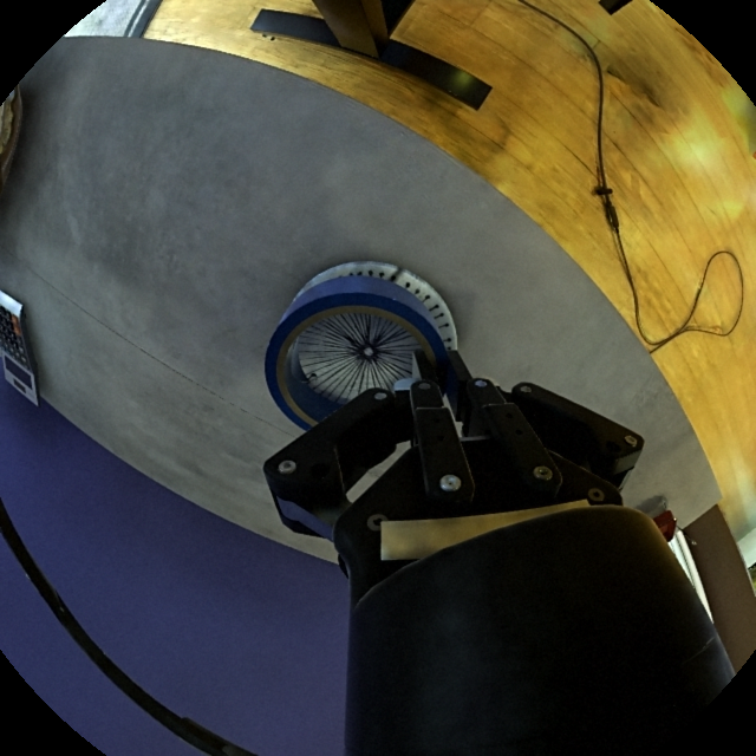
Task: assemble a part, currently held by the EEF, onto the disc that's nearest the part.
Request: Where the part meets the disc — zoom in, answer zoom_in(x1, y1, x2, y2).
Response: zoom_in(160, 160, 520, 520)
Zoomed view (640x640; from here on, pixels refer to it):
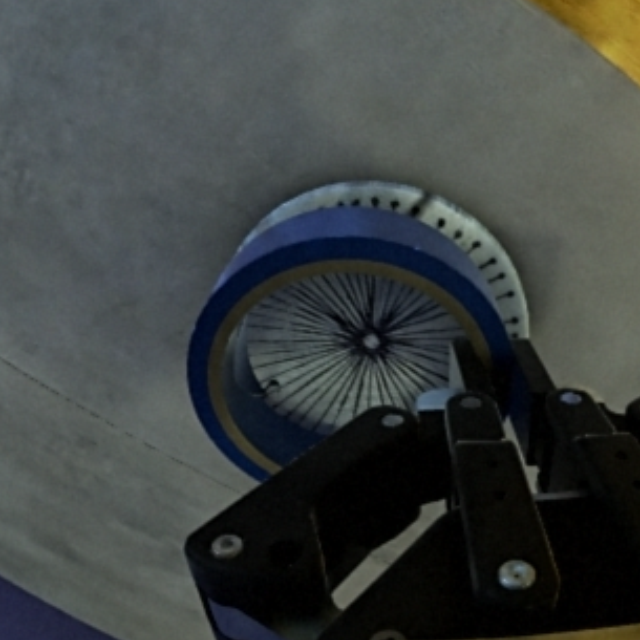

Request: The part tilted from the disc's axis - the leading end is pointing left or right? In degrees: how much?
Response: 6 deg left

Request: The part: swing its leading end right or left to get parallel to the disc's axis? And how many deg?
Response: 6 deg right
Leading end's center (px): [352, 349]
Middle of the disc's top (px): [369, 340]
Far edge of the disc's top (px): [341, 454]
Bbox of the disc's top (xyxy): [219, 187, 529, 457]
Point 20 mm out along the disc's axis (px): [362, 374]
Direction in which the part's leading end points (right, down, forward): [-0.02, -0.58, 0.81]
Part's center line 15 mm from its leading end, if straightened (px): [345, 375]
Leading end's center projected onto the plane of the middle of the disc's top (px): [355, 338]
